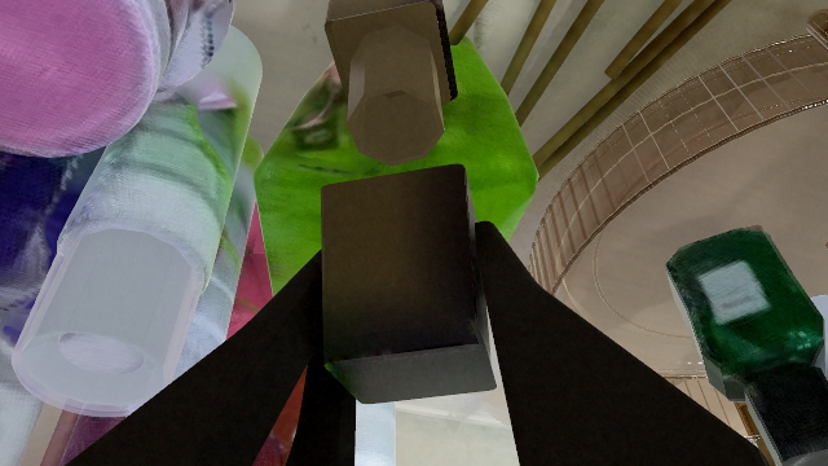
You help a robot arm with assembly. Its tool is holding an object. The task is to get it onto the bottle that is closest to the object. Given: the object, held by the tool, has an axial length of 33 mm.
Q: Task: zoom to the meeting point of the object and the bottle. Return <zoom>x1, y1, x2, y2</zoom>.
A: <zoom>220, 0, 620, 400</zoom>
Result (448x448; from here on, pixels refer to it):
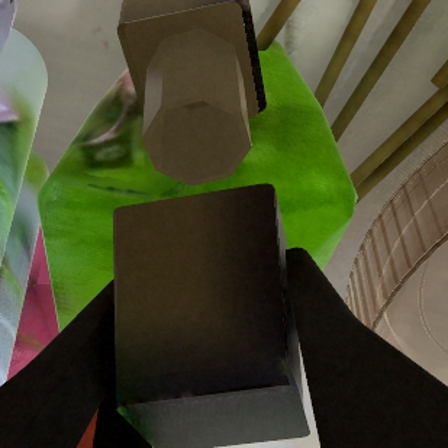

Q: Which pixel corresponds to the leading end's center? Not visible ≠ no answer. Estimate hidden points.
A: (209, 244)

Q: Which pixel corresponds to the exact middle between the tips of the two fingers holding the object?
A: (214, 288)

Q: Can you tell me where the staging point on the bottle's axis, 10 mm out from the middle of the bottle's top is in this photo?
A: (198, 170)

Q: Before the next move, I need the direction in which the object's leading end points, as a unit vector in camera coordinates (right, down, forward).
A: [-0.06, -0.86, 0.51]

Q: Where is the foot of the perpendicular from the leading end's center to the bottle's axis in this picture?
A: (200, 243)

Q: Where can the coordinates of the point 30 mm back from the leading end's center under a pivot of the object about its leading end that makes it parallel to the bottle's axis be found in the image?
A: (215, 378)

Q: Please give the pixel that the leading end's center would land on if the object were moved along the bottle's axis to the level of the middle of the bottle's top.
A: (204, 143)

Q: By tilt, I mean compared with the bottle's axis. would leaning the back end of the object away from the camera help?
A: no

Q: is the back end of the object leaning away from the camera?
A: yes

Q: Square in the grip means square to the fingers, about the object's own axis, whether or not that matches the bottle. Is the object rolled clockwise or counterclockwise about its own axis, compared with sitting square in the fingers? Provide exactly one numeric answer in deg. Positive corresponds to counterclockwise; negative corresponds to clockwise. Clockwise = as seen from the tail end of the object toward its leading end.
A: 0

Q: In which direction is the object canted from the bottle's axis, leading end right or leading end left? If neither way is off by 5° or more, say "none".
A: none

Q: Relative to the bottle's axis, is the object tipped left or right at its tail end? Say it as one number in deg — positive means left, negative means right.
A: -1

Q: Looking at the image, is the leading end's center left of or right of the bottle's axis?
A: Right

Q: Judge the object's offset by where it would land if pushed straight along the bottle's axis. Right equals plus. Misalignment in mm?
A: 1.6 mm

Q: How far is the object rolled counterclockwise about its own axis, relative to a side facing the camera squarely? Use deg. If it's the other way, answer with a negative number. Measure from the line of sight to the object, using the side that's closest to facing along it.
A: 10

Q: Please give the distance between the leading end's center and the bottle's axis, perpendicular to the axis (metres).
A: 0.0016 m
